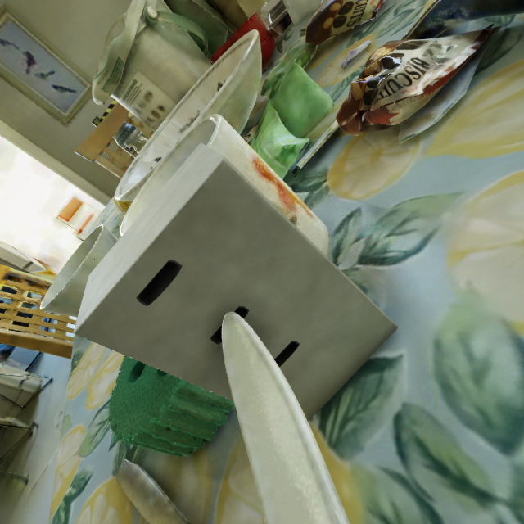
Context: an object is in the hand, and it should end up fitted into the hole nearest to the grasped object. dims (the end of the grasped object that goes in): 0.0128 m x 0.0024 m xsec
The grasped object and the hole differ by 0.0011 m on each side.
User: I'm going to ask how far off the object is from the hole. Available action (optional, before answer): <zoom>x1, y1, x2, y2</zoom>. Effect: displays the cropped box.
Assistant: <zoom>130, 240, 350, 460</zoom>
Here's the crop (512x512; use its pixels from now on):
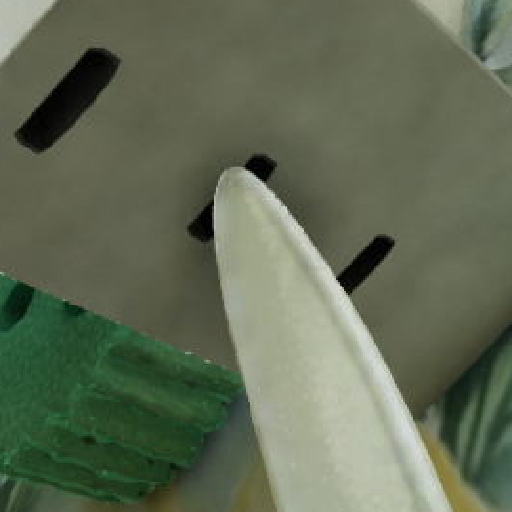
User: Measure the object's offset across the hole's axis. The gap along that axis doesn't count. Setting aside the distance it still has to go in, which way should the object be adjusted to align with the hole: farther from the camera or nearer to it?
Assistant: Farther
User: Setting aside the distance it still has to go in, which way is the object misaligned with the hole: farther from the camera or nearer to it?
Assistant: Nearer
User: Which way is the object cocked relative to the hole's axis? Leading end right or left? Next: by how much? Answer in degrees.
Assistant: Right, 1°
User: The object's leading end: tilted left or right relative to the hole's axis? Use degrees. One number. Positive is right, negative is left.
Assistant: 1
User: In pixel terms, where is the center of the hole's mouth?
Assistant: (232, 198)
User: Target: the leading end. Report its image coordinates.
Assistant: (227, 172)
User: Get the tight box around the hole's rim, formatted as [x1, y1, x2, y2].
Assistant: [190, 158, 273, 238]
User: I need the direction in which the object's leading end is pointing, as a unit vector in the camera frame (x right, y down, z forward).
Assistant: [-0.32, -0.45, 0.84]
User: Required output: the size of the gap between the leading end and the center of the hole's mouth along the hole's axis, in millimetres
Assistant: 2.5 mm
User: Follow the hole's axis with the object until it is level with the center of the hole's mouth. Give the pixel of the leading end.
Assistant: (223, 162)
